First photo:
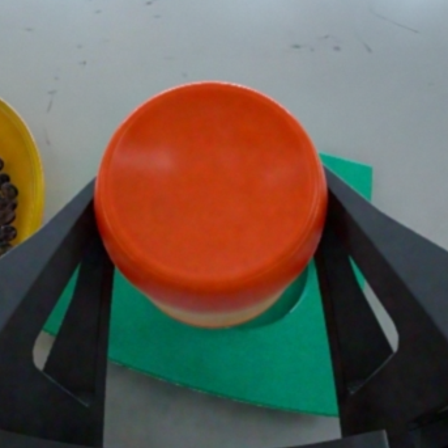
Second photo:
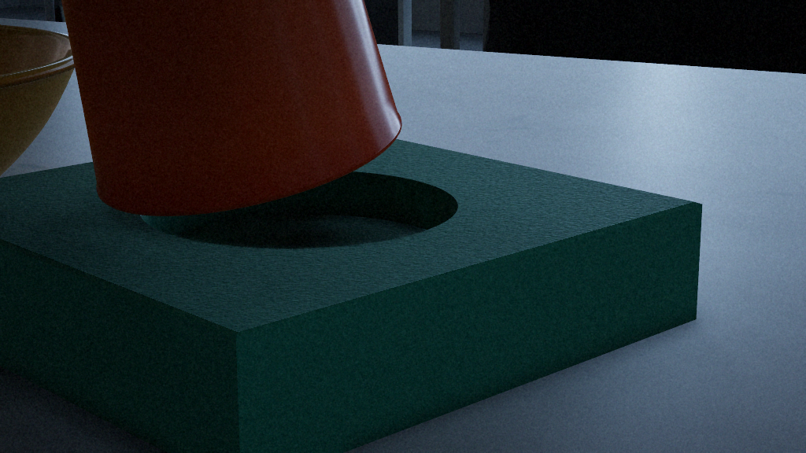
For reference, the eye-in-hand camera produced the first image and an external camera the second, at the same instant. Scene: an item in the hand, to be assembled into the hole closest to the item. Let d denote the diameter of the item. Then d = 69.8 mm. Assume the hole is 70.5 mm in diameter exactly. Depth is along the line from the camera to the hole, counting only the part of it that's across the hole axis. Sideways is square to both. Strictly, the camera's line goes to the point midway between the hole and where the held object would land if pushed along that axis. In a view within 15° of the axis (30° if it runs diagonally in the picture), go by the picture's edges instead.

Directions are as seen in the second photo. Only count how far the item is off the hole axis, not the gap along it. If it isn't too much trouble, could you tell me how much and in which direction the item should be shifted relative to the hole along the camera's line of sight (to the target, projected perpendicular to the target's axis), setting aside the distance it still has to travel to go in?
6.8 mm toward the camera
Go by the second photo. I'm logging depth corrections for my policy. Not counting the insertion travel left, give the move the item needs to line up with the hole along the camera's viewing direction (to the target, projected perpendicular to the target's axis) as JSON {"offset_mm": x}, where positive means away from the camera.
{"offset_mm": -6.8}
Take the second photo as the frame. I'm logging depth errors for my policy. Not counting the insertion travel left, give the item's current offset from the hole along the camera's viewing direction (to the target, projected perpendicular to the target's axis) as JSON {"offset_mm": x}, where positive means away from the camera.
{"offset_mm": 6.8}
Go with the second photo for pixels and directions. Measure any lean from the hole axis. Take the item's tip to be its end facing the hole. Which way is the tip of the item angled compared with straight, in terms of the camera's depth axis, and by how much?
Away from the camera, 6°
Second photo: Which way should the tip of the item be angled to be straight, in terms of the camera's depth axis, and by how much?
Toward the camera, 6°
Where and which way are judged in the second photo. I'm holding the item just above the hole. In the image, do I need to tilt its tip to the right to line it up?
No
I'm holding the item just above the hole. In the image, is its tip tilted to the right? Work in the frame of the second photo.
Yes
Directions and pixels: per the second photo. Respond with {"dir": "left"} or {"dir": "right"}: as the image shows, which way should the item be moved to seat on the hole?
{"dir": "right"}
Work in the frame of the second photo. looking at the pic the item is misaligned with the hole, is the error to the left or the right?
to the left
